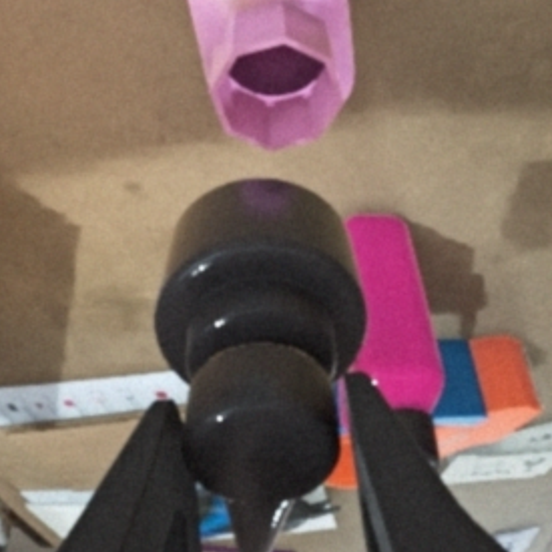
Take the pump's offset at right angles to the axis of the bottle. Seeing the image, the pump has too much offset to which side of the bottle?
The left

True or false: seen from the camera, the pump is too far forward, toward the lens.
False

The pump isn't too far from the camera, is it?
Yes, it is.

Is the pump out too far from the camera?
Yes

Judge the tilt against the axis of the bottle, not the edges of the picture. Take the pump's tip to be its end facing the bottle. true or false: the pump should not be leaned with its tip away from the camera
true

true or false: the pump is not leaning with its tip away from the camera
false
